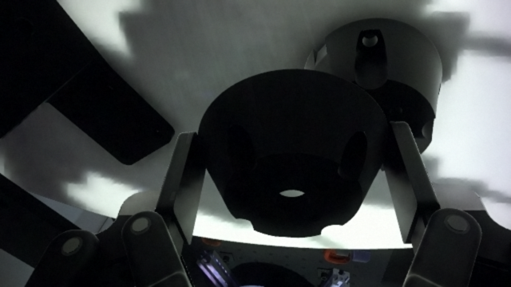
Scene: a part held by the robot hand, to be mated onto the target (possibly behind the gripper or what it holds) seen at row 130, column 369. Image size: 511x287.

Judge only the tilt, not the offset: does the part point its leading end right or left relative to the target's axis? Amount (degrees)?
9 degrees left
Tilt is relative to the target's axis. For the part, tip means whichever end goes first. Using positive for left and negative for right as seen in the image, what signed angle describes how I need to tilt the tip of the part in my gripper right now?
-9°
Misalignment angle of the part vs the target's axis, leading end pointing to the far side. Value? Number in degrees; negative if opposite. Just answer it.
-2
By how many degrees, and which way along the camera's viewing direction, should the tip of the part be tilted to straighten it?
2° away from the camera
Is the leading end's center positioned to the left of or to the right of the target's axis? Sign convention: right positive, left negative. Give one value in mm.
-29.6
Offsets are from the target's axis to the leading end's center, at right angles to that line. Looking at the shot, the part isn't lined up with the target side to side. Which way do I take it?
Right
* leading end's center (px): [291, 150]
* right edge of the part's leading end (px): [388, 149]
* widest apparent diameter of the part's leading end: 192 px
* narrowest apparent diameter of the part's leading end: 138 px
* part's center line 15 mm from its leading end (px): [291, 179]
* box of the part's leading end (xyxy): [198, 68, 389, 206]
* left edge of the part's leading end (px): [199, 151]
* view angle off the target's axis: 39 degrees
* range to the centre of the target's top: 14.8 cm
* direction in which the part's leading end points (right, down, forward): [0.06, -0.69, 0.72]
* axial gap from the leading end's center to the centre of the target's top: 15.0 mm
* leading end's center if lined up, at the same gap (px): [370, 155]
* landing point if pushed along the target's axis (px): [296, 126]
